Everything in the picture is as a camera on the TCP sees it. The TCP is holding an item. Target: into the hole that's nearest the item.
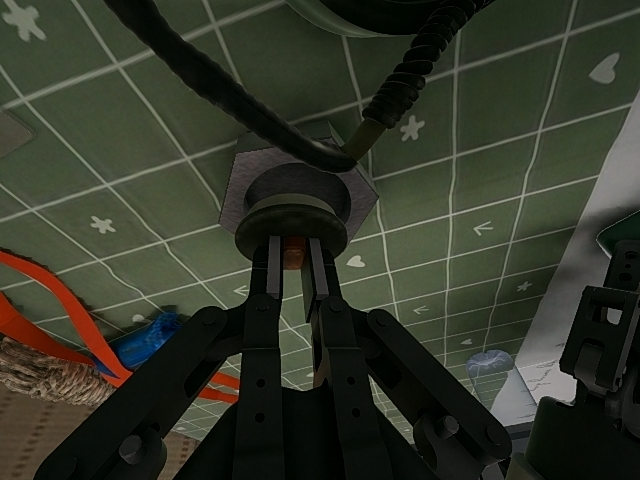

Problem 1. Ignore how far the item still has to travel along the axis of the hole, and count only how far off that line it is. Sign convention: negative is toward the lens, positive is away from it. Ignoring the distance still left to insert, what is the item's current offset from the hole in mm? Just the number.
2.9
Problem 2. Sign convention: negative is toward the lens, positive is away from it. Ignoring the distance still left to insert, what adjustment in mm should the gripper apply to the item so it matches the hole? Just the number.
-2.9
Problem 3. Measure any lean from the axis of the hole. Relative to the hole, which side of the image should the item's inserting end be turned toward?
Left
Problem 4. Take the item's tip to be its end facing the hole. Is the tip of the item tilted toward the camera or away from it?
toward
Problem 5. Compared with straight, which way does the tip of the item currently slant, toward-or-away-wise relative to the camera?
Toward the camera
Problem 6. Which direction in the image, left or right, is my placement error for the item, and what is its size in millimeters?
Left, 3.8 mm
